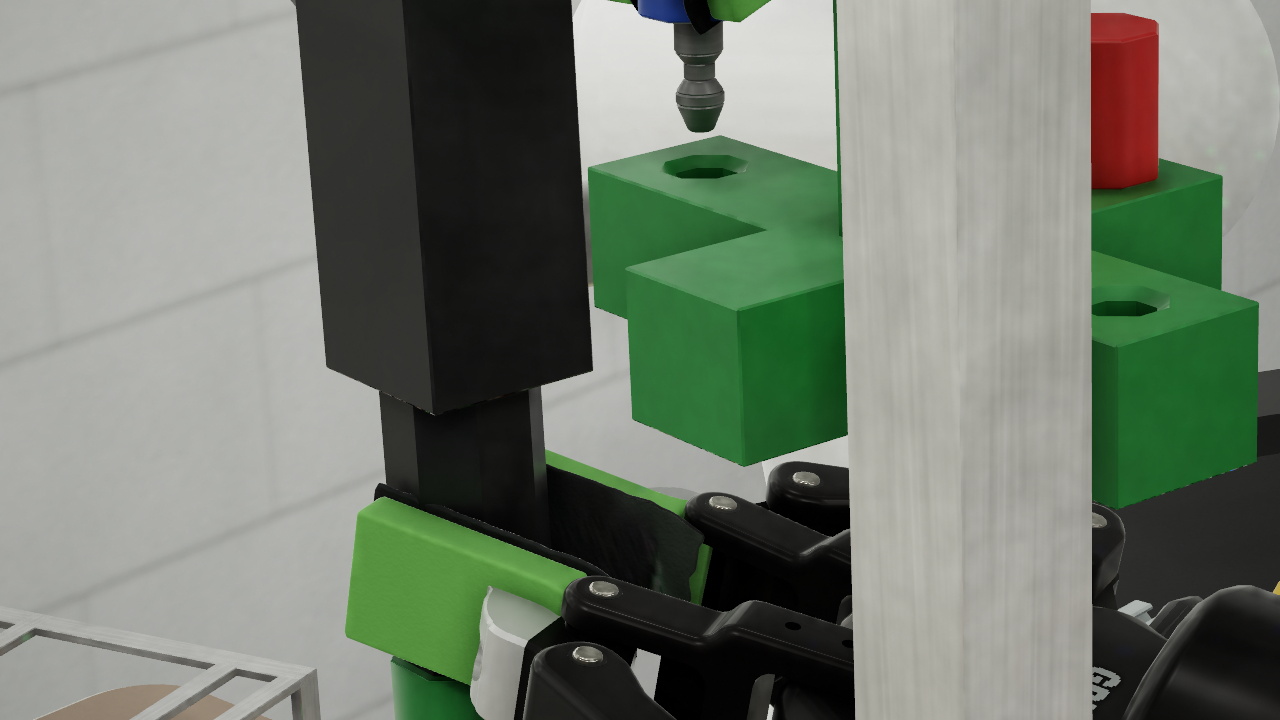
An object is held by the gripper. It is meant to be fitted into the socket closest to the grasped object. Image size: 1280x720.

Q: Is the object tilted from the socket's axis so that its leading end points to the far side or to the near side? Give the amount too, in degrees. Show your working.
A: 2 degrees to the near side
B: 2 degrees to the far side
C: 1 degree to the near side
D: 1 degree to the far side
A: Leading end at [701, 130]
10 mm back along its center line: [699, 61]
If it were straight, that would be at [698, 62]
The difference has a component of 0.6 px to the far side
At about 1.76 px/mm, that's 0.6 / 1.76 = 0.3 mm
Its back end leans asin(0.3 / 10) = 2° that way, so its leading end points to the near side
Answer: A
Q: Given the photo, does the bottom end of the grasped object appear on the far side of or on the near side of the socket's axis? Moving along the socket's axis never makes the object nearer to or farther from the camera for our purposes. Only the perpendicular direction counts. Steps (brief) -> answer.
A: Leading end at [701, 130], socket at [704, 166]
Gap along the axis ≈ 3.3 mm
Pushed straight in, it lands at [702, 153]
Its miss has a component of 13.8 px to the far side
Scale that way ≈ 1.94 px/mm
Offset = 13.8 / 1.94 = 7.1 mm
Answer: far side
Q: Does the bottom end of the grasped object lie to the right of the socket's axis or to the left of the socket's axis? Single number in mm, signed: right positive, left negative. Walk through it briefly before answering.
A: Leading end at [701, 130], socket at [704, 166]
Gap along the axis ≈ 3.3 mm
Pushed straight in, it lands at [702, 153]
Its miss has a component of 2.3 px left
Scale that way ≈ 7.06 px/mm
Offset = 2.3 / 7.06 = 0.3 mm
Answer: -0.3
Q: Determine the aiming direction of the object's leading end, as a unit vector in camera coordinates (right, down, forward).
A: [0.03, 0.96, 0.29]
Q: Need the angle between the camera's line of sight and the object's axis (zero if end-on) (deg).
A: 77 degrees
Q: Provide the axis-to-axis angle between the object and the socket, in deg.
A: 2 degrees
